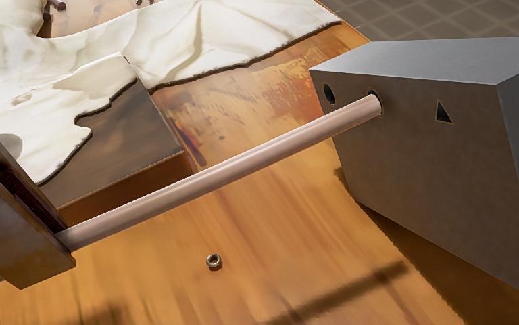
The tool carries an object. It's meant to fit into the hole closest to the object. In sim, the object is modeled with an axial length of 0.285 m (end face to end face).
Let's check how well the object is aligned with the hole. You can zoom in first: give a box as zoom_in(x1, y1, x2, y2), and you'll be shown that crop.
zoom_in(310, 40, 420, 150)
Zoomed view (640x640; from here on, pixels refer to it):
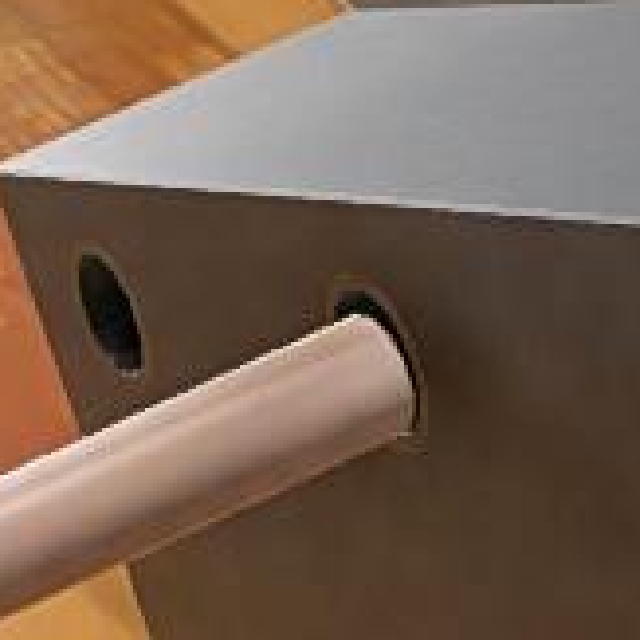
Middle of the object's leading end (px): [385, 371]
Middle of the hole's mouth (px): [376, 362]
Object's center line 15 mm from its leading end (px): [198, 453]
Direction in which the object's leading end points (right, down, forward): [0.91, -0.40, 0.15]
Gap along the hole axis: 3.9 mm
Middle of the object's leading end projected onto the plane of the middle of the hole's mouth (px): [432, 349]

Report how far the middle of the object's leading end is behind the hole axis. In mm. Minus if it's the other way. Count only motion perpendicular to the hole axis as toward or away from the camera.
-9.1

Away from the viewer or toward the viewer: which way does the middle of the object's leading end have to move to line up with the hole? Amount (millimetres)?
Away, 9.1 mm
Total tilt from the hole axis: 3.1°
